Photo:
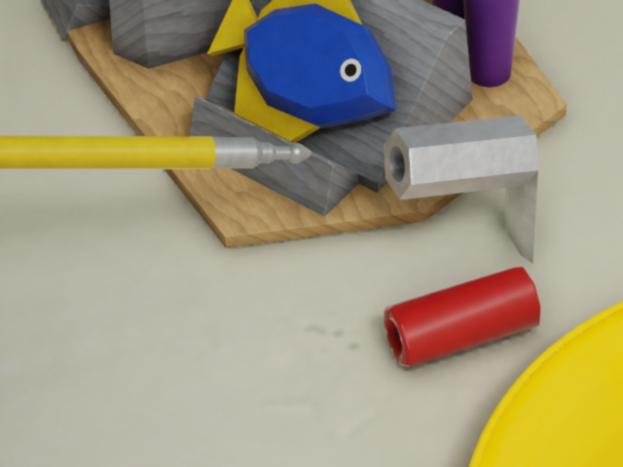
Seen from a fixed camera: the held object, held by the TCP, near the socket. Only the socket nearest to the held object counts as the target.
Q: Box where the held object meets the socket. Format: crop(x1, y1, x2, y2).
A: crop(190, 0, 420, 230)
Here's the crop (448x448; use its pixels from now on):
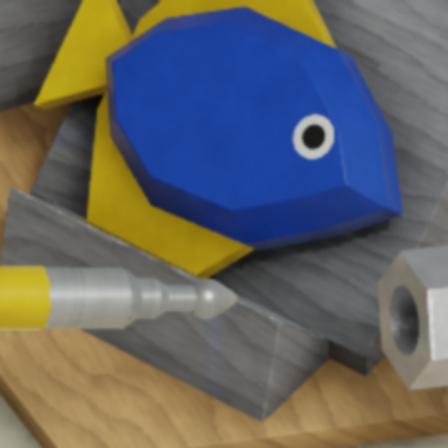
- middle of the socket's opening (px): (404, 320)
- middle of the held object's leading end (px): (235, 298)
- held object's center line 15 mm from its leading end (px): (139, 298)
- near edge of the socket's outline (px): (418, 319)
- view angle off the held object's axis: 70 degrees
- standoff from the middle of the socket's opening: 23.8 mm
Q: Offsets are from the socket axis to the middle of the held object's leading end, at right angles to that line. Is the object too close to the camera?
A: No.
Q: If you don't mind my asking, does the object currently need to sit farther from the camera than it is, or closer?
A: closer
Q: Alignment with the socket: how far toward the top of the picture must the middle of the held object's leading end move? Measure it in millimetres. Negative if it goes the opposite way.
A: -5.9
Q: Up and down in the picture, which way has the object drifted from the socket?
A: Up
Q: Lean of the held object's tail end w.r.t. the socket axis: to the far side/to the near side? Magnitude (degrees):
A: 1 degree to the far side
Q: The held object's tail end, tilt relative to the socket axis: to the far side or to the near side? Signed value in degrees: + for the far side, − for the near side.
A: +1
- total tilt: 6 degrees
